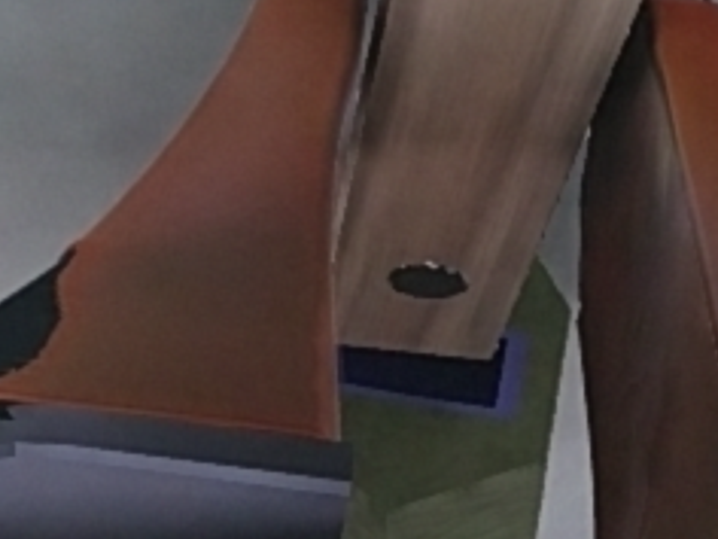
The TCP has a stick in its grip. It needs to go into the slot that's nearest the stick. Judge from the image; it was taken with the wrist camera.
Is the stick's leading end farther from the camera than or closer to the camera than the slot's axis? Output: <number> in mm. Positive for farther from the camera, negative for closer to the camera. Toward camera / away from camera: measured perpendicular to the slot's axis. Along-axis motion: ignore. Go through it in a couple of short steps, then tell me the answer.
Leading end at [405, 319], slot at [415, 359]
Gap along the axis ≈ 20.4 mm
Pushed straight in, it lands at [406, 394]
Its miss has a component of 35.1 px closer to the camera
Scale that way ≈ 8.51 px/mm
Offset = 35.1 / 8.51 = 4.1 mm
=> -4.1
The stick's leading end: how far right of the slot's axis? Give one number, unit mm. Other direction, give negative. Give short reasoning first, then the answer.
Leading end at [405, 319], slot at [415, 359]
Gap along the axis ≈ 20.4 mm
Pushed straight in, it lands at [406, 394]
Its miss has a component of 10.0 px left
Scale that way ≈ 9.26 px/mm
Offset = 10.0 / 9.26 = 1.1 mm
=> -1.1
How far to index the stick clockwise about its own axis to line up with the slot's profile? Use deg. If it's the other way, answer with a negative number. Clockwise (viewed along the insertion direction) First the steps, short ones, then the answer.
Across its leading end, its midline runs from [317, 309] to [493, 328]
Matched to the slot, that would run from [318, 300] to [492, 337]
So it's rolled about 6° counterclockwise
=> 6
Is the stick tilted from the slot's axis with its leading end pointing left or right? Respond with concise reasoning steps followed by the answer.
Leading end at [405, 319]
50 mm back along its center line: [479, 76]
If it were straight, that would be at [401, 68]
The difference has a component of 77.9 px right
At about 12.63 px/mm, that's 77.9 / 12.63 = 6.2 mm
Its back end leans asin(6.2 / 50) = 7° that way, so its leading end points left
=> Left
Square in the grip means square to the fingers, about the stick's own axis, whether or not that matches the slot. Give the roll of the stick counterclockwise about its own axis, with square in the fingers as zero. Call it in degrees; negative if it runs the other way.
1
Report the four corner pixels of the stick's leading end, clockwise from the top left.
[320, 276], [495, 295], [491, 362], [314, 343]
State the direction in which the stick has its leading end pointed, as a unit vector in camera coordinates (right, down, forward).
[0.01, 0.41, 0.91]
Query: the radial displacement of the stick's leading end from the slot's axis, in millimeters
4.3 mm
